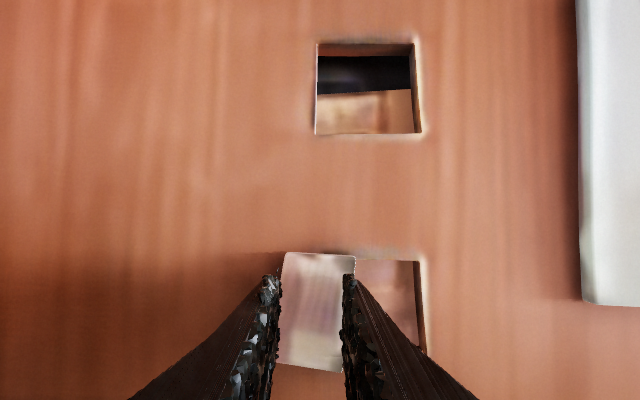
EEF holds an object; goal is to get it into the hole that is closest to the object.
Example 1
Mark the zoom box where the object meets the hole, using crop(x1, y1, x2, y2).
crop(70, 40, 430, 400)
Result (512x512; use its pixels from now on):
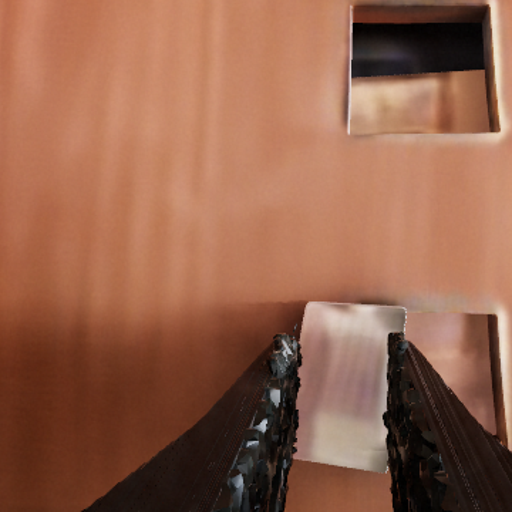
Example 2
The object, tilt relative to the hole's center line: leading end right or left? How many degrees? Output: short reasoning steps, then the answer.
Leading end at (344, 376)
10 mm back along its center line: (343, 387)
If it were straight, that would be at (342, 389)
The difference has a component of 1.1 px right
At about 5.05 px/mm, that's 1.1 / 5.05 = 0.2 mm
Its back end leans asin(0.2 / 10) = 1° that way, so its leading end points left
Answer: Left, 1°
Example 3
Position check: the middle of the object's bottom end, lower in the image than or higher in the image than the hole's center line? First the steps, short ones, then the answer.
Leading end at (344, 376), hole at (422, 379)
Gap along the axis ≈ 3.2 mm
Pushed straight in, it lands at (344, 373)
Its miss has a component of 5.7 px up in the image
Scale that way ≈ 4.53 px/mm
Offset = 5.7 / 4.53 = 1.3 mm
Answer: Higher
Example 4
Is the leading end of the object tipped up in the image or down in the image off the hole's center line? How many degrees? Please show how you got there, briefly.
Leading end at (344, 376)
10 mm back along its center line: (343, 387)
If it were straight, that would be at (342, 389)
The difference has a component of 1.2 px up in the image
At about 5.15 px/mm, that's 1.2 / 5.15 = 0.2 mm
Its back end leans asin(0.2 / 10) = 1° that way, so its leading end points down in the image
Answer: Down, 1°
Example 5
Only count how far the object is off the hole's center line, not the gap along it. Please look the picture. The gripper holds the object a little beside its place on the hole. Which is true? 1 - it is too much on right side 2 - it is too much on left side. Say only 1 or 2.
2
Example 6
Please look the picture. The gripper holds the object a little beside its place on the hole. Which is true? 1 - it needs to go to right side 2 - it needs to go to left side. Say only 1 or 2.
1
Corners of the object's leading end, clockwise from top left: (304, 293), (404, 306), (385, 462), (282, 448)
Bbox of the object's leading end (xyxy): [282, 293, 404, 462]
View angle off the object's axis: 12°
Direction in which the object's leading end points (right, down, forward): [-0.01, 0.09, 1.00]
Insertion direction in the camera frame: [0.01, 0.06, 1.00]
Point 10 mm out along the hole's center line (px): (428, 391)
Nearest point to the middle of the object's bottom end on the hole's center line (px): (424, 383)
